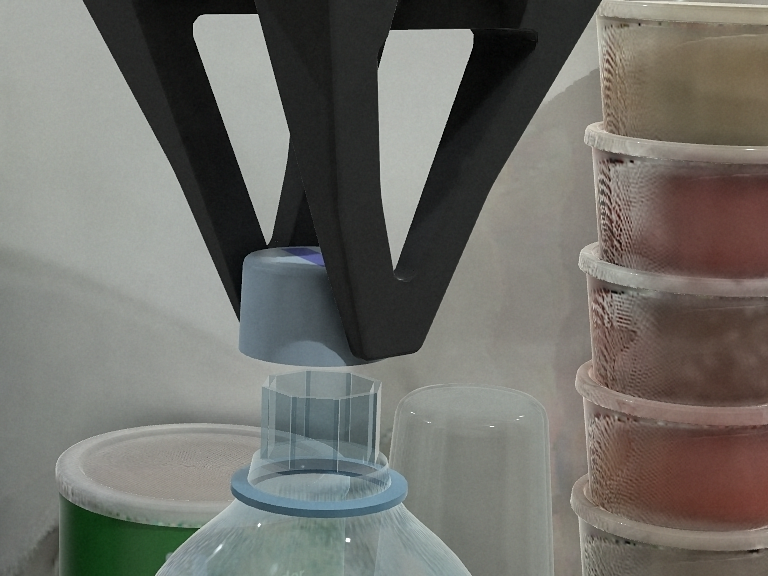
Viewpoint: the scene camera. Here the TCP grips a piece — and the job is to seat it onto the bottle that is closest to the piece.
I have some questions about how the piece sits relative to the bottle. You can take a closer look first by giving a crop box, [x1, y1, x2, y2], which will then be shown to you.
[200, 200, 460, 460]
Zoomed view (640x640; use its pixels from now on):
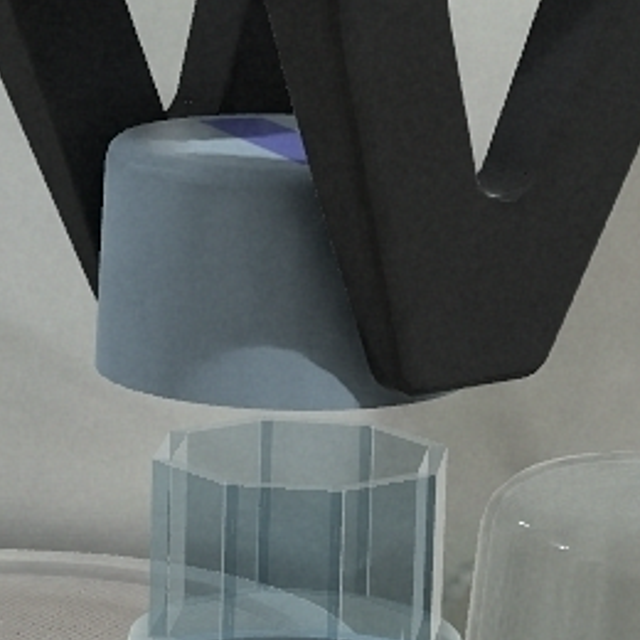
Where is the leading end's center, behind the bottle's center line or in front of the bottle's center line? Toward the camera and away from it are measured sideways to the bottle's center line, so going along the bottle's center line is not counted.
behind
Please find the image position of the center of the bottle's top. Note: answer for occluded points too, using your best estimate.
[301, 452]
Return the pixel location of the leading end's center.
[284, 368]
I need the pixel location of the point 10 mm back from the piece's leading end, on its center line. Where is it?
[288, 238]
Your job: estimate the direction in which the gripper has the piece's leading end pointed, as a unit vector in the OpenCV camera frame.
[-0.04, 0.98, 0.18]
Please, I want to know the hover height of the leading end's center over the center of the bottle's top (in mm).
5
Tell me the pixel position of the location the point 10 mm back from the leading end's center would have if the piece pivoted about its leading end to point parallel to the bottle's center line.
[287, 238]
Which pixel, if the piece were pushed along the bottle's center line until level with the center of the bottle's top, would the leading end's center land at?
[282, 438]
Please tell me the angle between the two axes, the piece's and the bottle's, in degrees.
1.2
